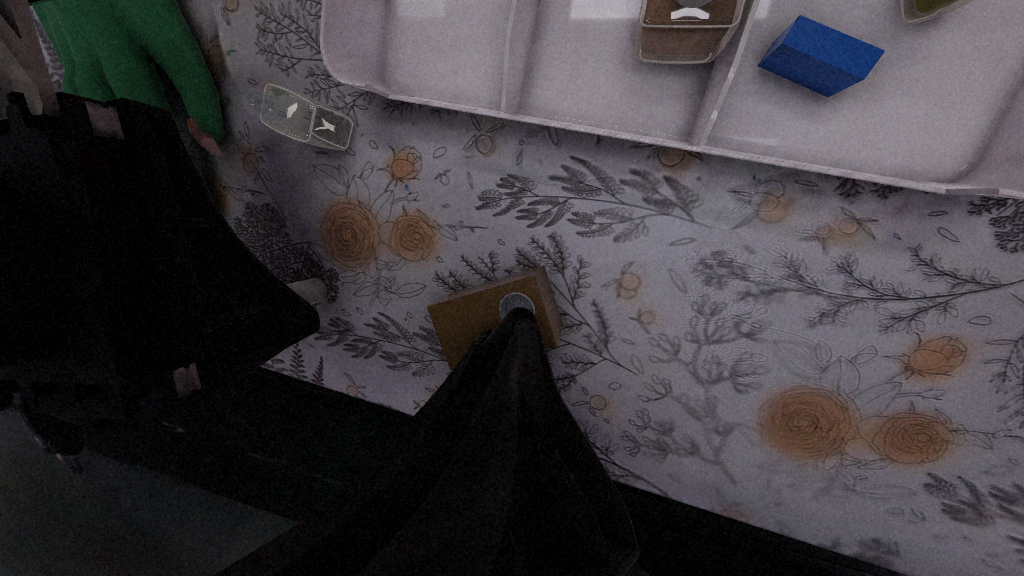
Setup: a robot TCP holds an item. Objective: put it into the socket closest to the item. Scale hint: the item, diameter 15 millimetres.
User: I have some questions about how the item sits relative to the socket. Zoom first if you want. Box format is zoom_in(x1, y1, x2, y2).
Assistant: zoom_in(460, 280, 570, 390)
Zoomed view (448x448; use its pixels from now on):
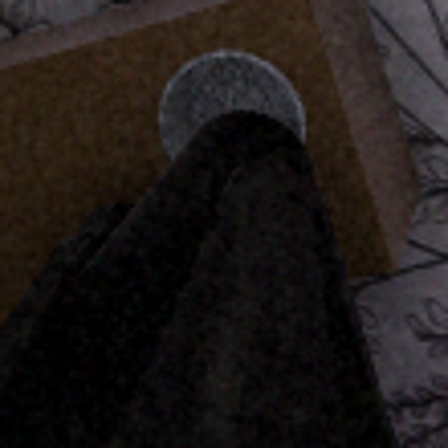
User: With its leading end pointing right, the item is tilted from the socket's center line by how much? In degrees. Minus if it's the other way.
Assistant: 3
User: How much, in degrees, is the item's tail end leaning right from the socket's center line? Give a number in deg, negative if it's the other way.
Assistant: -3
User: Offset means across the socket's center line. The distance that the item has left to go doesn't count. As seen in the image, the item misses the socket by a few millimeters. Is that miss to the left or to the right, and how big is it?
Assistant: To the right, 2.4 mm
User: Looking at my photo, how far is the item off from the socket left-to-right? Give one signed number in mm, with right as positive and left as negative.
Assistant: +2.4 mm
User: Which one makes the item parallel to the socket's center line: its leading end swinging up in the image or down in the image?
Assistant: Down
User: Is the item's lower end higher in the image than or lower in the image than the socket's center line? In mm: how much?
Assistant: Lower, 5.2 mm
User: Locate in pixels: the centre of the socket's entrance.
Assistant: (231, 124)
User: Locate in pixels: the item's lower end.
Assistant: (249, 172)
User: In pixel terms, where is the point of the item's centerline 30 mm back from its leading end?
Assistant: (161, 301)
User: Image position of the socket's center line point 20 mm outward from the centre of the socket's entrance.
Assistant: (185, 180)
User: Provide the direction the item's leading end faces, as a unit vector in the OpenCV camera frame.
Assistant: [0.30, -0.31, 0.90]
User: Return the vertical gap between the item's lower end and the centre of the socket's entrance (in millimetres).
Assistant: 0.9 mm
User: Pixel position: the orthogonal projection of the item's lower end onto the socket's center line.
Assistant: (229, 126)
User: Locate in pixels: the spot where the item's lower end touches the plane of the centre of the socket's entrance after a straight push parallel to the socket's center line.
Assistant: (251, 169)
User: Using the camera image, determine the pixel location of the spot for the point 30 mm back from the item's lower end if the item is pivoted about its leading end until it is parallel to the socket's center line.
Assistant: (179, 273)
